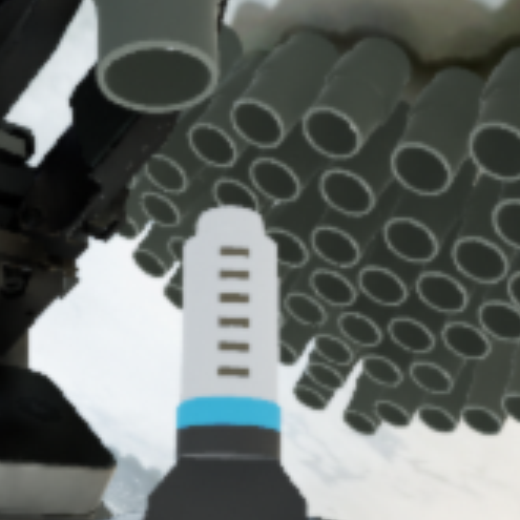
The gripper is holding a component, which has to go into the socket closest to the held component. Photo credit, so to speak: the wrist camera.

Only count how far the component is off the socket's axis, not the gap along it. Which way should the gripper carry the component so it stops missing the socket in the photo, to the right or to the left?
It should carry it to the left.

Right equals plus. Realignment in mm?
-11 mm

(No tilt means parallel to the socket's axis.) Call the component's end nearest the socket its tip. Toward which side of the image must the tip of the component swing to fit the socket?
Left

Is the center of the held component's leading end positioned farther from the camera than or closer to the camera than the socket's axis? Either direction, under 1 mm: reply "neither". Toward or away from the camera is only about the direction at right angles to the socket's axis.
farther

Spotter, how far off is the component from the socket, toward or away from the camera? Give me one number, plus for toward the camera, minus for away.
-2 mm

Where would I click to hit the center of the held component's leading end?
(230, 220)

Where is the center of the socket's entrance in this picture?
(157, 81)

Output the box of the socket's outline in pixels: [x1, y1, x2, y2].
[103, 48, 211, 110]

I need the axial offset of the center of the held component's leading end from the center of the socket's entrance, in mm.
27 mm

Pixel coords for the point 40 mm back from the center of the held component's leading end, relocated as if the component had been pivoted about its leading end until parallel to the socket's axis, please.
(237, 474)

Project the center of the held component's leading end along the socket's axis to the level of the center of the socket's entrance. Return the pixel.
(223, 85)

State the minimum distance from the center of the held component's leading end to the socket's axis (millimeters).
11 mm
